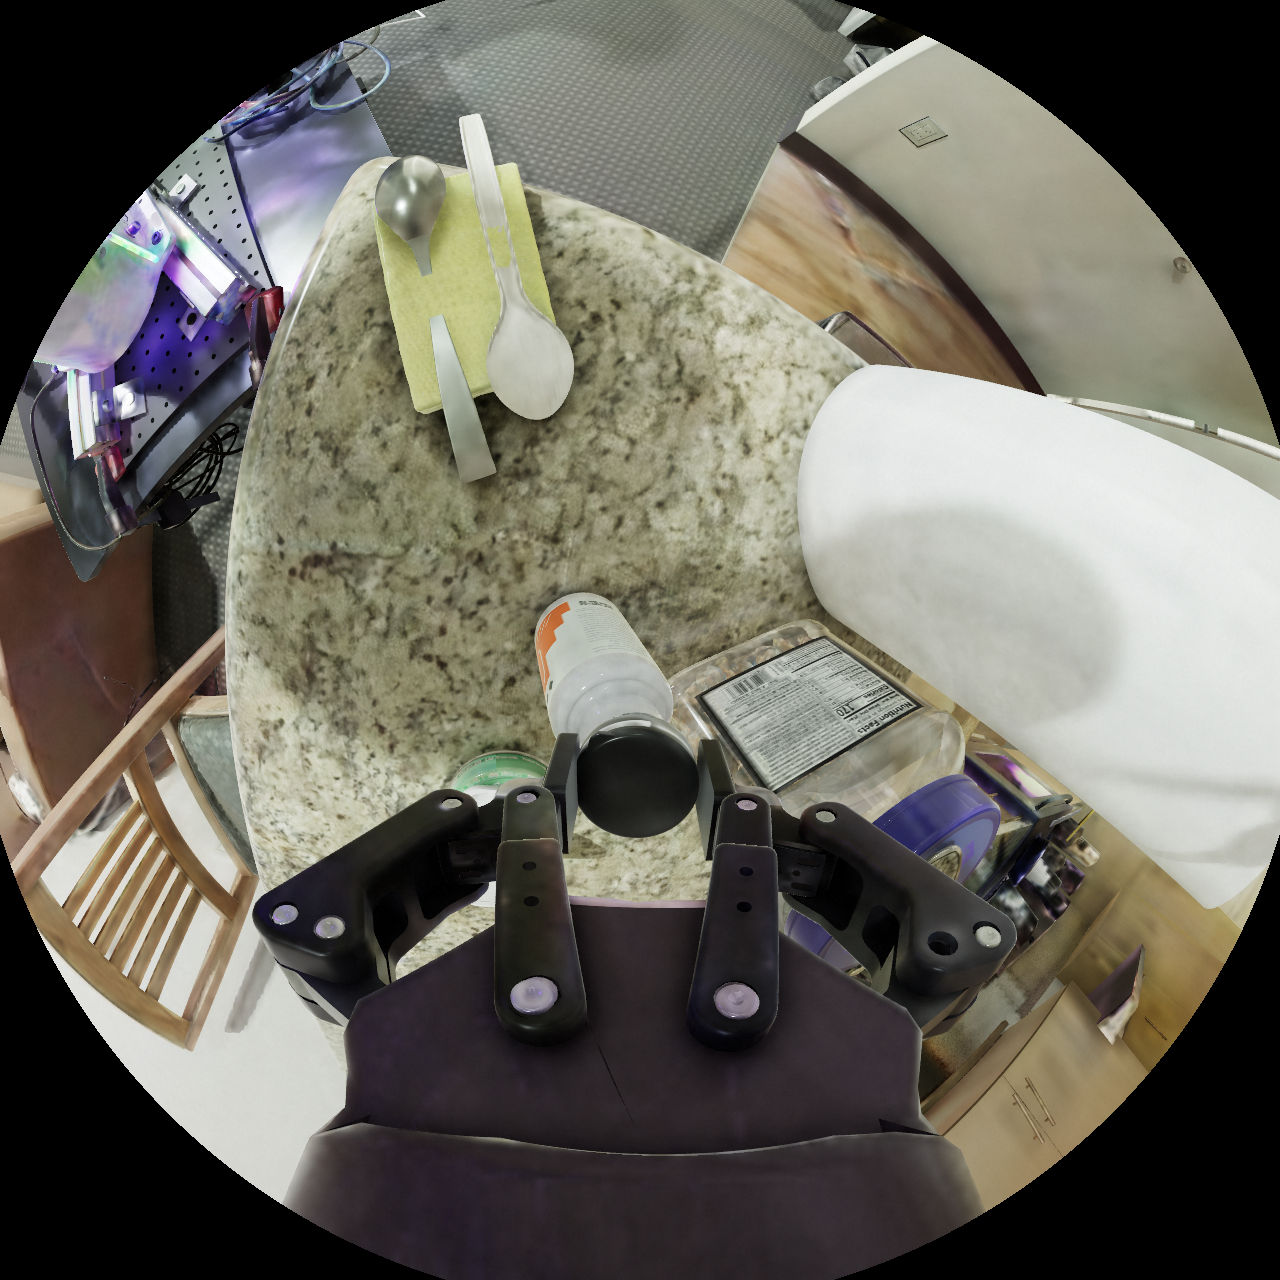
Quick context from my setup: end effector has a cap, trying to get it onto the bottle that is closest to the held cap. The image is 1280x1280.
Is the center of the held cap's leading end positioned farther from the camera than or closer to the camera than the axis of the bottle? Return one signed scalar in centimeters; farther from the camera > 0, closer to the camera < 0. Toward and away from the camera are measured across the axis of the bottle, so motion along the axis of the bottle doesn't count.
0.05
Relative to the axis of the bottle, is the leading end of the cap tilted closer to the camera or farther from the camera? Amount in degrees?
Farther, 18 degrees
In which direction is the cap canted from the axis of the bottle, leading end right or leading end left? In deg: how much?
Right, 12 degrees
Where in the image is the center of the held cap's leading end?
(636, 768)
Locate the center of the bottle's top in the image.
(628, 749)
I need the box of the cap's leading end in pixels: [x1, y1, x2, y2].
[577, 713, 695, 816]
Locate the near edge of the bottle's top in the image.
(614, 716)
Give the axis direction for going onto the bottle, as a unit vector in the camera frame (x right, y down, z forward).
[-0.28, -0.41, 0.87]
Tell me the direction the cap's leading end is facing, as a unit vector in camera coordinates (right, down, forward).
[0.02, -0.20, 0.98]
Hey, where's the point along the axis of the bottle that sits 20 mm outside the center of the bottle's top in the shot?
(645, 786)
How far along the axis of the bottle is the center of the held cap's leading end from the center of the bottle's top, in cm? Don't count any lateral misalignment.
0.98 cm
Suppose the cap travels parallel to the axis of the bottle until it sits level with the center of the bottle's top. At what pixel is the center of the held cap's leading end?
(628, 751)
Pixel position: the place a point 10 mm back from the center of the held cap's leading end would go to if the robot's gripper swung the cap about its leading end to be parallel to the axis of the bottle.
(644, 787)
